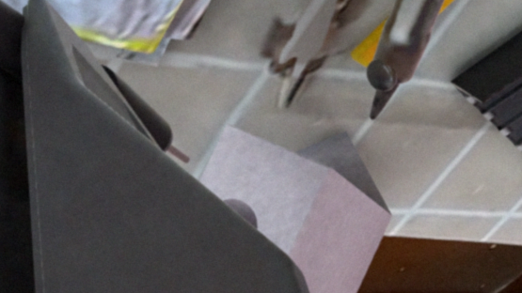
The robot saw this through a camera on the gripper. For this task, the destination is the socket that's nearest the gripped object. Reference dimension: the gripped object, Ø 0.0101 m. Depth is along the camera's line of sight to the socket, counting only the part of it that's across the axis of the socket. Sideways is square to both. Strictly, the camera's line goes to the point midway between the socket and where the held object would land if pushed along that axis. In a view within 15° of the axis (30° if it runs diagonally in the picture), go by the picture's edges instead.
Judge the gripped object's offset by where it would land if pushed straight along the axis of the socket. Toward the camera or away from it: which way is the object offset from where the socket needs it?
Away

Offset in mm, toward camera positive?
-5.1 mm

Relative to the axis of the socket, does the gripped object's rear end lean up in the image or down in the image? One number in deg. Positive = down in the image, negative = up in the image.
-3

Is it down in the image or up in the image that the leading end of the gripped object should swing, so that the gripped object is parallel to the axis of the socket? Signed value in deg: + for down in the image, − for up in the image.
-3

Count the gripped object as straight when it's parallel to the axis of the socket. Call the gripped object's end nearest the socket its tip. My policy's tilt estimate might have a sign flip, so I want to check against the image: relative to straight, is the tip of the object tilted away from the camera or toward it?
The tip is tilted toward the camera.

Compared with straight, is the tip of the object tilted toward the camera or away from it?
The tip is tilted 3° toward the camera.
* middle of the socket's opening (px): [230, 226]
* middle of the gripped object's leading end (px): [189, 161]
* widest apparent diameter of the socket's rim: 57 px
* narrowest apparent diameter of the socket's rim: 52 px
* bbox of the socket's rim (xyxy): [204, 198, 257, 255]
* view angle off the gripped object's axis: 32°
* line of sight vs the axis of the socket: 24°
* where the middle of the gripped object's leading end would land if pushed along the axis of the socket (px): [226, 182]
